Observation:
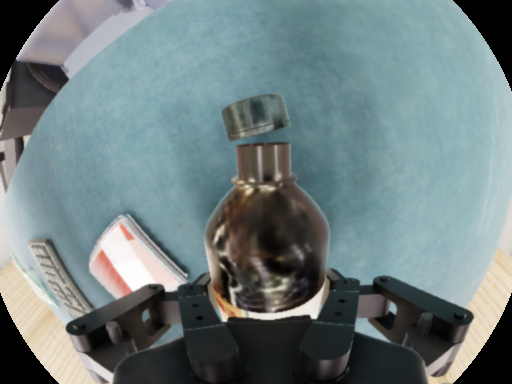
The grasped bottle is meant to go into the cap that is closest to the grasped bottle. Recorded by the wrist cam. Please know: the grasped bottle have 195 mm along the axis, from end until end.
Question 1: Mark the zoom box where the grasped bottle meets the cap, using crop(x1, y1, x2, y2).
crop(150, 70, 360, 280)
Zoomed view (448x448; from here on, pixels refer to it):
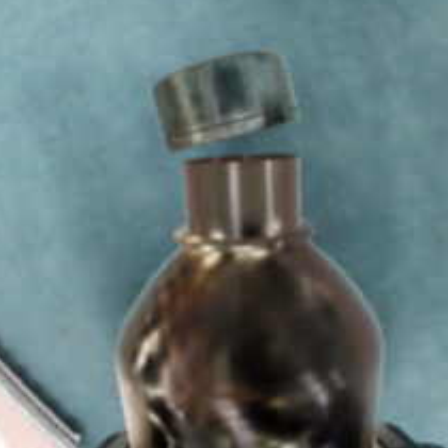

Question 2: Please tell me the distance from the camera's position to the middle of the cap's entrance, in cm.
8.9 cm

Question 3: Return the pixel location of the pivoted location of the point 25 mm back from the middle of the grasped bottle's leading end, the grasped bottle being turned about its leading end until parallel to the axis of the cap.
(267, 265)

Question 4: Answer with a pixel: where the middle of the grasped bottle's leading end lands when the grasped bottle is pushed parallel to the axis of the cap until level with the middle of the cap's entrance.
(234, 136)

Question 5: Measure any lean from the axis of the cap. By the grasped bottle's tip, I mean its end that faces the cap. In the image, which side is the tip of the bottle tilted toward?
Right

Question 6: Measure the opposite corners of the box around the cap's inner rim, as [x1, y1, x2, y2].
[173, 121, 294, 152]

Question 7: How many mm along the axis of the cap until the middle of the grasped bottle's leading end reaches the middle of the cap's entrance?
5 mm

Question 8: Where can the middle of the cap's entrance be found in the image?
(233, 136)

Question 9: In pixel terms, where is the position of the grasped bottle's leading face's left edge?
(182, 161)

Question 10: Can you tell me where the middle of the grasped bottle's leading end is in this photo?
(240, 157)

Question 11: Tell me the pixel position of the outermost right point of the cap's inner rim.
(294, 121)

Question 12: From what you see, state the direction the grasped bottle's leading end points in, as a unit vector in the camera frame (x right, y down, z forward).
[-0.06, -0.95, -0.30]

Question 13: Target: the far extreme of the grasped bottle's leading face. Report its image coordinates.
(239, 155)

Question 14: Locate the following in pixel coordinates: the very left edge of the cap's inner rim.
(173, 152)
